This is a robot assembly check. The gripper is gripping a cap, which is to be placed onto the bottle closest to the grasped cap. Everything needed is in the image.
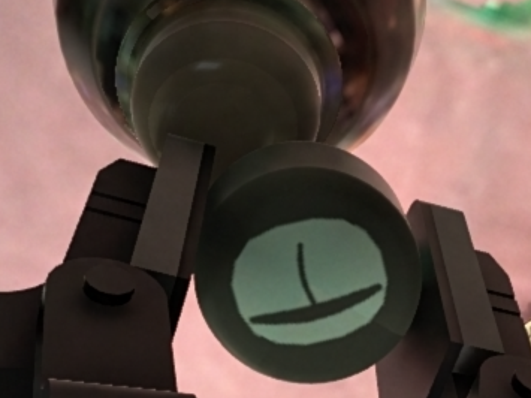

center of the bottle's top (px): (223, 129)
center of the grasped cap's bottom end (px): (302, 241)
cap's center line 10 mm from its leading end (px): (306, 268)
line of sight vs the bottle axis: 25 deg
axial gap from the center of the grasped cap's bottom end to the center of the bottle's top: 6.1 mm
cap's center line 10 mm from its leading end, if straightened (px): (300, 280)
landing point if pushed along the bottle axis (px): (303, 219)
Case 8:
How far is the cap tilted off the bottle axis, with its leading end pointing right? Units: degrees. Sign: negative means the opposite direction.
-3
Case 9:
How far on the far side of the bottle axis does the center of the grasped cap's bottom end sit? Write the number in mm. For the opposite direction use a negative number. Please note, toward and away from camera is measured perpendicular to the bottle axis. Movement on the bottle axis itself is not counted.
+12.6
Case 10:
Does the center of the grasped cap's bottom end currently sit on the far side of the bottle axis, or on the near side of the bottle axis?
far side
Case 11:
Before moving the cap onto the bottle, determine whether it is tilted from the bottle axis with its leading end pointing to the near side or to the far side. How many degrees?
far side, 11 deg
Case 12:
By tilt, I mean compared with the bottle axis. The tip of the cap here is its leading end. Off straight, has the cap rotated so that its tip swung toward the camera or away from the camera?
Away from the camera
